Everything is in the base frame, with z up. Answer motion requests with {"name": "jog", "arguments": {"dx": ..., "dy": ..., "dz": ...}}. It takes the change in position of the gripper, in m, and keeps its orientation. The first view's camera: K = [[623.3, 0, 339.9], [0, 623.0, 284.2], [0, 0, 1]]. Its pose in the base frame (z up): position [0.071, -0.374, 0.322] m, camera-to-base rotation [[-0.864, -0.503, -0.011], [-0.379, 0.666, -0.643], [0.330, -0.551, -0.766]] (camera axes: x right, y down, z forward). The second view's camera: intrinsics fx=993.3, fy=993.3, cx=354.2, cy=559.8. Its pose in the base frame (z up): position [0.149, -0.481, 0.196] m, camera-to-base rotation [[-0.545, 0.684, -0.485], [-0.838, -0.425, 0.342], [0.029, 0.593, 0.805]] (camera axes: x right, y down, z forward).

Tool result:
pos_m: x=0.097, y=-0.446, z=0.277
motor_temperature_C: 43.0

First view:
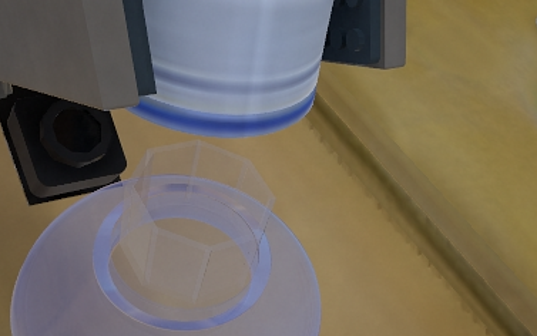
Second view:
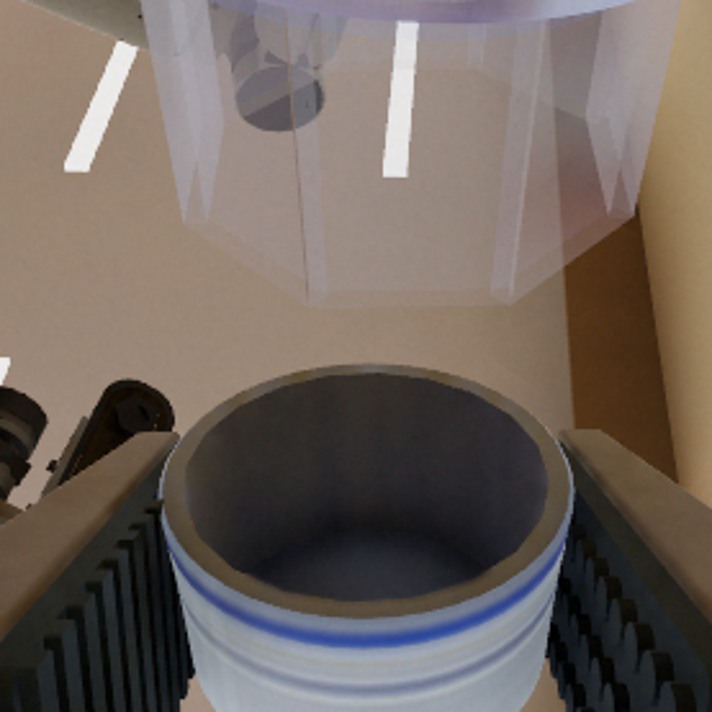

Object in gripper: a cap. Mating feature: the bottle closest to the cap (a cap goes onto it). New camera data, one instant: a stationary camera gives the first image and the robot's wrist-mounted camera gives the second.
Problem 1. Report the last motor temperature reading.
43.0 C

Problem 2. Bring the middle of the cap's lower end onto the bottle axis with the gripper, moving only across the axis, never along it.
{"name": "jog", "arguments": {"dx": -0.003, "dy": -0.002, "dz": 0.000}}
